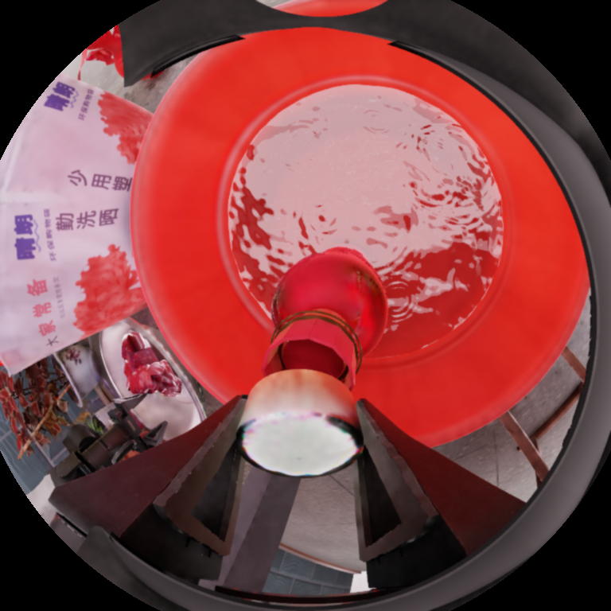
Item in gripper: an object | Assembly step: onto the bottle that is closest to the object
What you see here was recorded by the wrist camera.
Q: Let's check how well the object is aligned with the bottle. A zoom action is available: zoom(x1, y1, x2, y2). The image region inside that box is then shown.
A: zoom(210, 320, 390, 500)
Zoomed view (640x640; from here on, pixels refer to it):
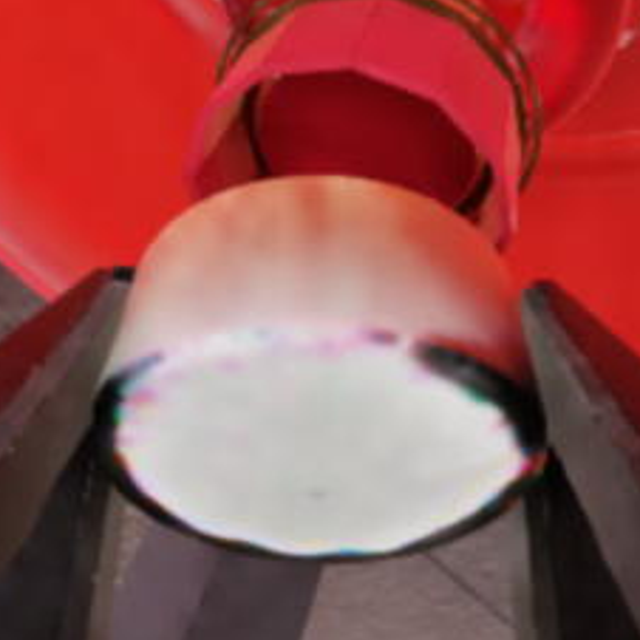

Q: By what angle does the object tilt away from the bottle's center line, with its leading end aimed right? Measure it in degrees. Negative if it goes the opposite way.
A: -12

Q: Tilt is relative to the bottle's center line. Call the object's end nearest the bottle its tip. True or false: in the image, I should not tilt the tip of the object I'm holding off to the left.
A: True

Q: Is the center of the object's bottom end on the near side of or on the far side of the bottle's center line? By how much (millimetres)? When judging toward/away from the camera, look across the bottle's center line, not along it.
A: 12.1 mm to the far side

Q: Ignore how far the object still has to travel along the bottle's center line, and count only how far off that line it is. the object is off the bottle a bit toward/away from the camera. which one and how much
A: away, 12.1 mm

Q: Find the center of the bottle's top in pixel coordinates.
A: x=342, y=209

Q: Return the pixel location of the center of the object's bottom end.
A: x=323, y=319

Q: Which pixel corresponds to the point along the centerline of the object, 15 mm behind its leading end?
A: x=318, y=418

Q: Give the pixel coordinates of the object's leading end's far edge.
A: x=282, y=422

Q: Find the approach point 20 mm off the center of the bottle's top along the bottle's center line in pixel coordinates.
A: x=297, y=325

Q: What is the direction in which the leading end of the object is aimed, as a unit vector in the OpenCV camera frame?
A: [0.02, -0.37, 0.93]

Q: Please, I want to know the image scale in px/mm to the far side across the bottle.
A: 6.5

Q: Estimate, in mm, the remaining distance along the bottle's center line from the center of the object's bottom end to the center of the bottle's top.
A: 6.6 mm

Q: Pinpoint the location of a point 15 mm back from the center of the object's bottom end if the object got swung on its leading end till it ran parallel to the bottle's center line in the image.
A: x=289, y=411

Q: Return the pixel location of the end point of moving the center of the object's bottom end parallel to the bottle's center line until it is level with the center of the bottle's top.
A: x=335, y=284

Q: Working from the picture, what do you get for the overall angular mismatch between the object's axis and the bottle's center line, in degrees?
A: 12
